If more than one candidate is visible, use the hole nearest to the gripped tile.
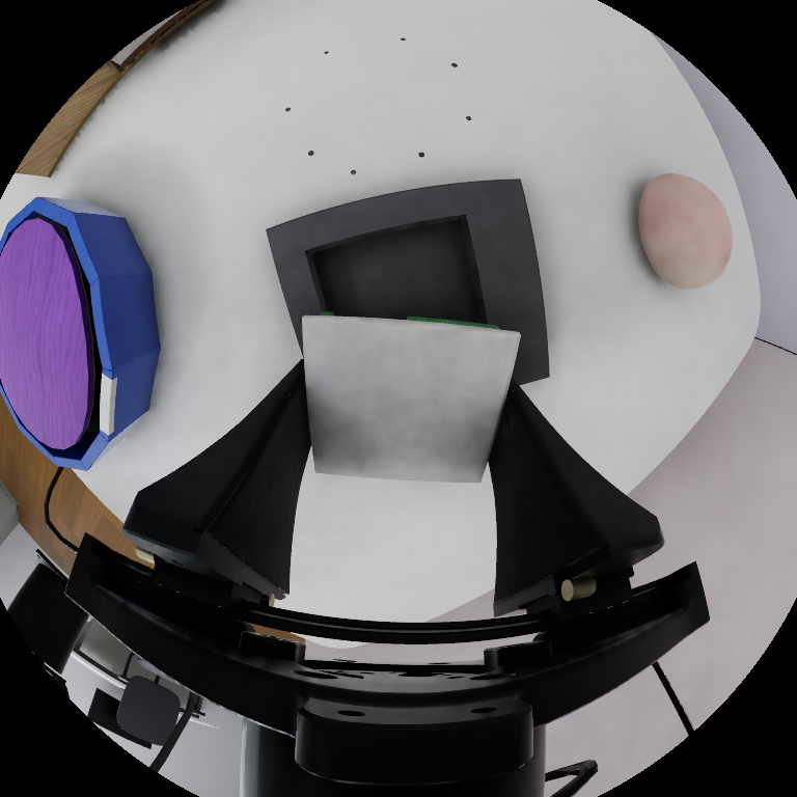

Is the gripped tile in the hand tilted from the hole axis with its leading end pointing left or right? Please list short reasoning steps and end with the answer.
Leading end at [405, 380]
20 mm back along its center line: [405, 409]
If it were straight, that would be at [412, 402]
The difference has a component of 7.5 px left
At about 3.38 px/mm, that's 7.5 / 3.38 = 2.2 mm
Its tail end leans asin(2.2 / 20) = 6° that way, so its leading end points right
Final answer: Right
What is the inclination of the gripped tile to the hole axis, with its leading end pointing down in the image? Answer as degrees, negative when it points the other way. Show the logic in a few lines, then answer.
Leading end at [405, 380]
20 mm back along its center line: [405, 409]
If it were straight, that would be at [412, 402]
The difference has a component of 7.3 px down in the image
At about 3.11 px/mm, that's 7.3 / 3.11 = 2.3 mm
Its tail end leans asin(2.3 / 20) = 7° that way, so its leading end points up in the image
Final answer: -7
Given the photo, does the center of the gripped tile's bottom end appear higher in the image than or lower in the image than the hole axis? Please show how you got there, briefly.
Leading end at [405, 380], hole at [401, 291]
Gap along the axis ≈ 8.7 mm
Pushed straight in, it lands at [402, 372]
Its miss has a component of 81.8 px down in the image
Scale that way ≈ 2.68 px/mm
Offset = 81.8 / 2.68 = 30.5 mm
Final answer: Lower
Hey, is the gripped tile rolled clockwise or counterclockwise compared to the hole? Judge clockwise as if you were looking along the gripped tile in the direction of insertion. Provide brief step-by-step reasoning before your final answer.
Across its leading end, its midline runs from [324, 375] to [484, 386]
Matched to the hole, that would run from [328, 396] to [485, 364]
So it's rolled about 17° clockwise
Final answer: Clockwise
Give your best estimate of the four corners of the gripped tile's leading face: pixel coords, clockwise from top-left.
[322, 311], [496, 325], [472, 438], [327, 428]
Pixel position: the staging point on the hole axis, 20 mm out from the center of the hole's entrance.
[409, 294]
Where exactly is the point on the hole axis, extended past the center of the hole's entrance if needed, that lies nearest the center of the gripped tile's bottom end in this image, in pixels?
[404, 292]
